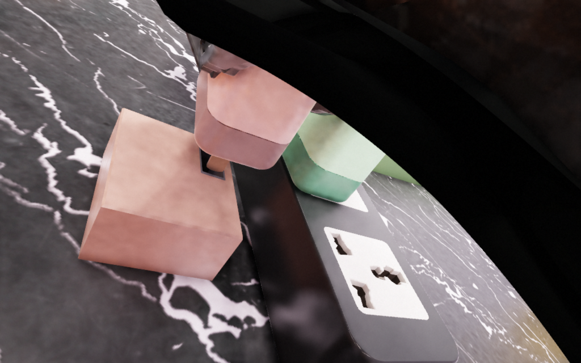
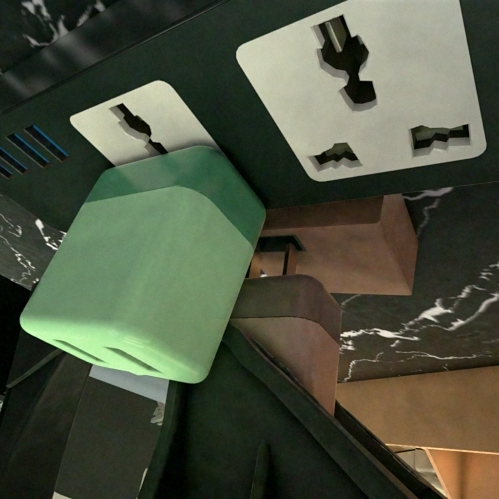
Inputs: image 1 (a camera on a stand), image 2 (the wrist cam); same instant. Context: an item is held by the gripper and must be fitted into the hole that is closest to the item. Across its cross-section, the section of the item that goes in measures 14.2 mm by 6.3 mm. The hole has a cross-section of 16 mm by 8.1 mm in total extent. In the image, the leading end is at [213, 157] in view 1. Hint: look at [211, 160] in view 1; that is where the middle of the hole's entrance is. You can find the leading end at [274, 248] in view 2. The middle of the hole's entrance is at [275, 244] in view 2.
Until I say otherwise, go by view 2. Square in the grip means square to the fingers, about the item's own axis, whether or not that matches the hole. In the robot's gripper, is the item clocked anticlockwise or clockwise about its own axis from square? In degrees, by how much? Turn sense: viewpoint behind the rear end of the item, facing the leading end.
3° clockwise
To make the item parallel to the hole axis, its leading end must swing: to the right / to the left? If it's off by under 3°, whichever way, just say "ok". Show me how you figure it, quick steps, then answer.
Leading end at [274, 248]
30 mm back along its center line: [260, 338]
If it were straight, that would be at [247, 334]
The difference has a component of 13.8 px to the right
At about 3.49 px/mm, that's 13.8 / 3.49 = 4.0 mm
Its rear end leans asin(4.0 / 30) = 8° that way, so its leading end points to the left
Final answer: right
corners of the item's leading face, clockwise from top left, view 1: [205, 142], [221, 147], [222, 173], [205, 168]
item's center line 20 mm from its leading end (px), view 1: [236, 116]
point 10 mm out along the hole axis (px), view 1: [224, 140]
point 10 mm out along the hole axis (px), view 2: [267, 270]
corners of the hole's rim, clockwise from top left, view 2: [249, 237], [292, 235], [303, 250], [260, 251]
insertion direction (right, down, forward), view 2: [0.29, -0.83, 0.47]
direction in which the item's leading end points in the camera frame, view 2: [0.16, -0.86, 0.48]
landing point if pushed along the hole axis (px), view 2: [275, 244]
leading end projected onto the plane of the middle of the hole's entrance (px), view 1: [211, 160]
